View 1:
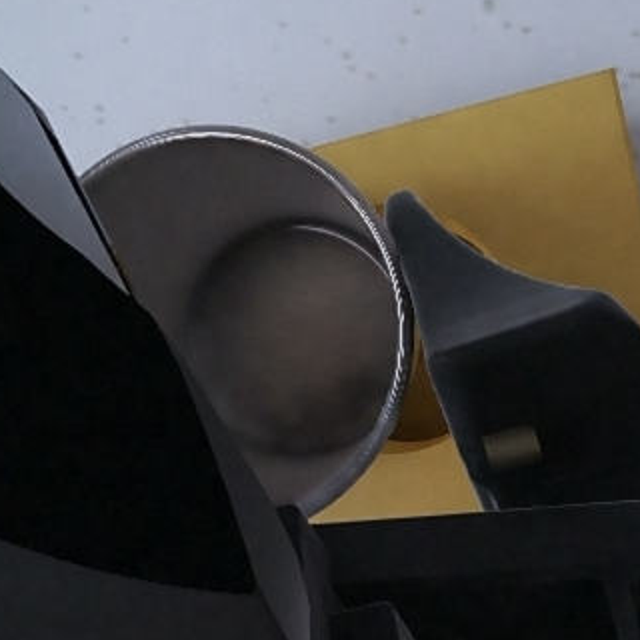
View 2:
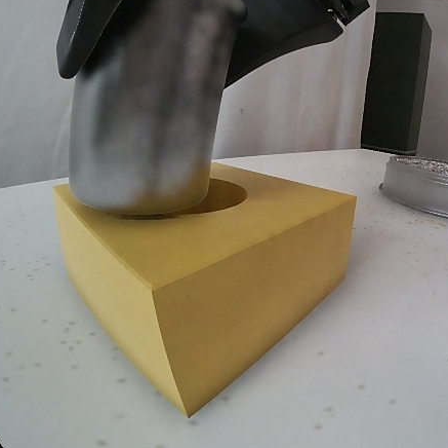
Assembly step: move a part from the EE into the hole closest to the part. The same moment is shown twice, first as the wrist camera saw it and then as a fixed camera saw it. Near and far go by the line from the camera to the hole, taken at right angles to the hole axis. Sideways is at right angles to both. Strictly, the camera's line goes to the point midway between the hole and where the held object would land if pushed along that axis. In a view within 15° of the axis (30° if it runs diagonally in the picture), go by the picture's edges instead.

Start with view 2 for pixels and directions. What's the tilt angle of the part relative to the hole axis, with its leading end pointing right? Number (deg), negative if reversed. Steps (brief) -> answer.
Leading end at [138, 192]
50 mm back along its center line: [151, 71]
If it were straight, that would be at [143, 70]
The difference has a component of 8.1 px right
At about 2.3 px/mm, that's 8.1 / 2.3 = 3.5 mm
Its back end leans asin(3.5 / 50) = 4° that way, so its leading end points left
Answer: -4
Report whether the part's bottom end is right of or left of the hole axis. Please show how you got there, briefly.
Leading end at [138, 192], hole at [181, 191]
Gap along the axis ≈ 2.6 mm
Pushed straight in, it lands at [138, 198]
Its miss has a component of 43.1 px left
Scale that way ≈ 2.12 px/mm
Offset = 43.1 / 2.12 = 20.3 mm
Answer: Left
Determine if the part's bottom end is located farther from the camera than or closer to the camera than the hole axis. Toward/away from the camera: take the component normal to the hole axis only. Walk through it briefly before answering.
Leading end at [138, 192], hole at [181, 191]
Gap along the axis ≈ 2.6 mm
Pushed straight in, it lands at [138, 198]
Its miss has a component of 5.8 px closer to the camera
Scale that way ≈ 0.62 px/mm
Offset = 5.8 / 0.62 = 9.4 mm
Answer: Closer
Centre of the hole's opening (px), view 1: [386, 328]
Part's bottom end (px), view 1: [300, 336]
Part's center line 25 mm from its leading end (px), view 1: [278, 336]
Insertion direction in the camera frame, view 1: [0.24, 0.00, 0.97]
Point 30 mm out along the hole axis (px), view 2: [183, 126]
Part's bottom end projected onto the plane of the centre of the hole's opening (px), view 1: [302, 337]
